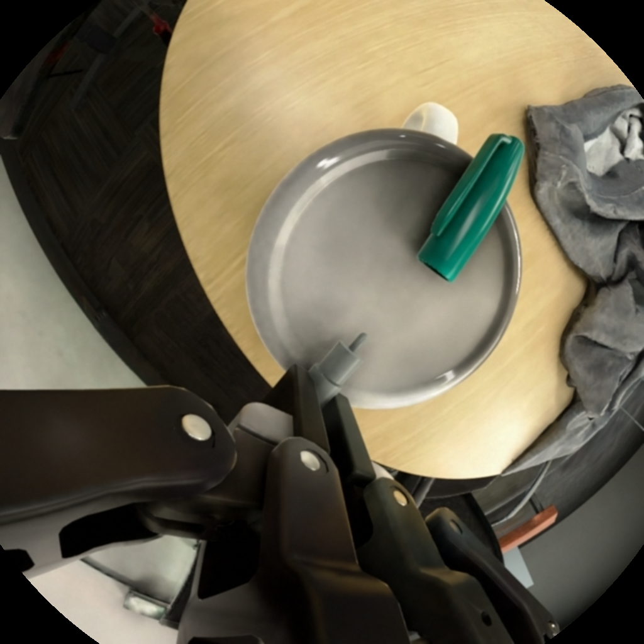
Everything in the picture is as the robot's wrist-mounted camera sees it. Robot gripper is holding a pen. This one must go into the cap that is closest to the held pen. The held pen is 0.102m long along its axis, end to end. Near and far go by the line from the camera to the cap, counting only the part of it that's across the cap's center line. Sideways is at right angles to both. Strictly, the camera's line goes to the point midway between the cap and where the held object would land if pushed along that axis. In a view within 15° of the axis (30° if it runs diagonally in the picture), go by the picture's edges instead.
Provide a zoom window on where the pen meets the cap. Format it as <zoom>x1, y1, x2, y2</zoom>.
<zoom>260, 160, 500, 400</zoom>
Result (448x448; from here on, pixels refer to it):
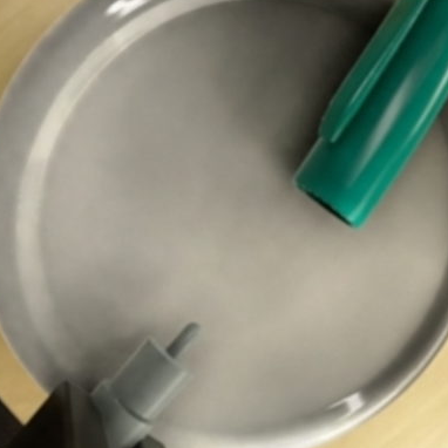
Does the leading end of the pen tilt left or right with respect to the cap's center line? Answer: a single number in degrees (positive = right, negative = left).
3
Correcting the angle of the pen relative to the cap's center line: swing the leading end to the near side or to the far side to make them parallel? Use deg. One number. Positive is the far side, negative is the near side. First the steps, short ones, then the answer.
If it were straight, the pen would be seen about 105° from end-on
It's seen about 94° from end-on
Its tail end leans 105 - 94 = 11° to the near side, so its leading end points to the far side
Final answer: -11
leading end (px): (198, 324)
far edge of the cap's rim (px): (322, 206)
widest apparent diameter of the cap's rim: 72 px
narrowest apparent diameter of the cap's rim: 6 px
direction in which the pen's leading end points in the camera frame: [0.63, -0.76, -0.15]
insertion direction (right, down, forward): [0.54, -0.78, -0.31]
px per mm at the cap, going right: 6.7
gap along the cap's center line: 26.4 mm
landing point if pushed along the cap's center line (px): (299, 186)
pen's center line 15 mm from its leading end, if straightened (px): (145, 393)
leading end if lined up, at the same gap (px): (223, 342)
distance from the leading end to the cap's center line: 4.8 mm
